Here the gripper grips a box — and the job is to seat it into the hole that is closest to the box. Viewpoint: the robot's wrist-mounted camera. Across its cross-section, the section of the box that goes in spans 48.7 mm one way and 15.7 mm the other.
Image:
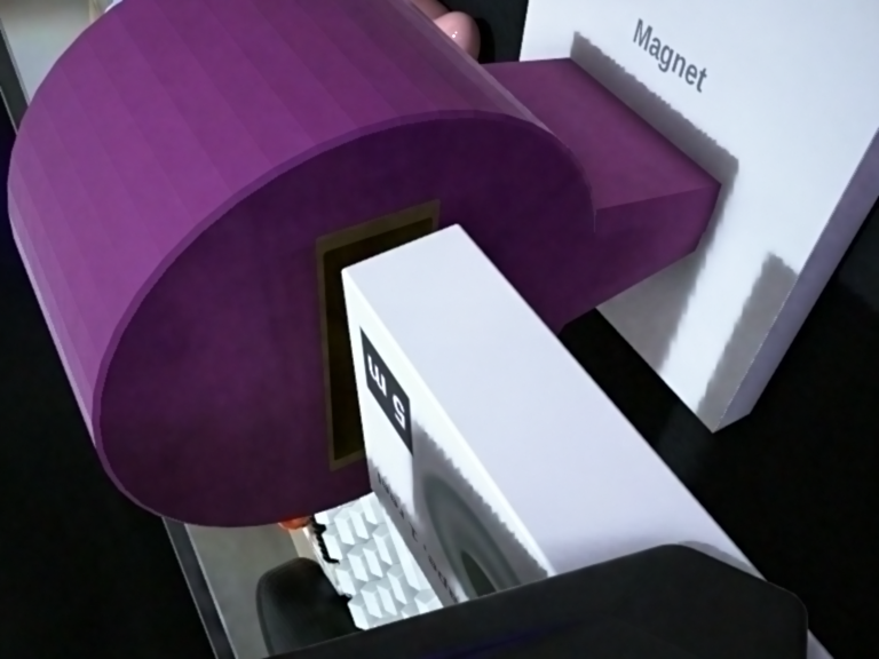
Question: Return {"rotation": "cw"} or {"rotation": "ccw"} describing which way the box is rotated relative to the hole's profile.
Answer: {"rotation": "ccw"}
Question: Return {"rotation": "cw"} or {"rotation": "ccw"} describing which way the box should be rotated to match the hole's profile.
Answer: {"rotation": "cw"}
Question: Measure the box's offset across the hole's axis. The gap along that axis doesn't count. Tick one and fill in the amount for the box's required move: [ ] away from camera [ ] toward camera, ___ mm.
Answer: Away from camera, 9.3 mm
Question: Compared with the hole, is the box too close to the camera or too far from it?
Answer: Too close
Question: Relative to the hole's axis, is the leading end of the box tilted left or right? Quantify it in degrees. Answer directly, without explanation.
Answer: 0°
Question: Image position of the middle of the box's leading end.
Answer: (406,371)
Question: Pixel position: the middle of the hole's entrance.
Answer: (376,353)
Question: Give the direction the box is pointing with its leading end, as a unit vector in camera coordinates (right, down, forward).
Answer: [-0.50, -0.66, 0.55]
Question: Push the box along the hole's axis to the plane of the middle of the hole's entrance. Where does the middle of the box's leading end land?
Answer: (367,316)
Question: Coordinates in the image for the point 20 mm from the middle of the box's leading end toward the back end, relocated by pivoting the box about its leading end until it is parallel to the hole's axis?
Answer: (484,483)
